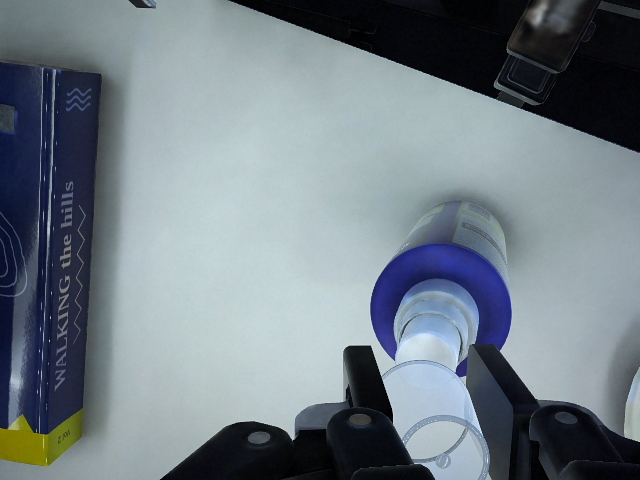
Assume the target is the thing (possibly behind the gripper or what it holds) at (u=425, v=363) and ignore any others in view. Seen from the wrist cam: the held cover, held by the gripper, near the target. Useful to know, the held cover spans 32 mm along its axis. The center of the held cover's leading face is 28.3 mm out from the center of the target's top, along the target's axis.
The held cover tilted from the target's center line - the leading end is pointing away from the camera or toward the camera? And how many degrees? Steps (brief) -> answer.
Leading end at [419, 411]
30 mm back along its center line: [442, 458]
If it were straight, that would be at [403, 471]
The difference has a component of 21.7 px toward the camera
At about 4.48 px/mm, that's 21.7 / 4.48 = 4.8 mm
Its back end leans asin(4.8 / 30) = 9° that way, so its leading end points away from the camera
Final answer: 9° away
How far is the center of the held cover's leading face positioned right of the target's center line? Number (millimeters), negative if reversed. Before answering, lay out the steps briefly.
Leading end at [419, 411], target at [425, 363]
Gap along the axis ≈ 28.3 mm
Pushed straight on, it lands at [429, 370]
Its miss has a component of 6.0 px right
Scale that way ≈ 3.57 px/mm
Offset = 6.0 / 3.57 = 1.7 mm
Final answer: 1.7
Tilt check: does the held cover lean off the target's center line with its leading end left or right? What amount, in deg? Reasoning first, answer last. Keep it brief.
Leading end at [419, 411]
30 mm back along its center line: [442, 458]
If it were straight, that would be at [403, 471]
The difference has a component of 33.5 px right
At about 5.06 px/mm, that's 33.5 / 5.06 = 6.6 mm
Its back end leans asin(6.6 / 30) = 13° that way, so its leading end points left
Final answer: 13° left
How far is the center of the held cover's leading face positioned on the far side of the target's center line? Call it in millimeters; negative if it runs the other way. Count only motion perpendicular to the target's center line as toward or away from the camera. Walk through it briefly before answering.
Leading end at [419, 411], target at [425, 363]
Gap along the axis ≈ 28.3 mm
Pushed straight on, it lands at [429, 370]
Its miss has a component of 5.6 px away from the camera
Scale that way ≈ 3.3 px/mm
Offset = 5.6 / 3.3 = 1.7 mm
Final answer: 1.7
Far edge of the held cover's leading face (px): [407, 461]
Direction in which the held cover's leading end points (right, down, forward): [-0.01, -0.07, 1.00]
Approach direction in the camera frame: [0.24, -0.17, 0.95]
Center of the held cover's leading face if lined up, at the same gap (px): [414, 402]
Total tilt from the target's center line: 16°
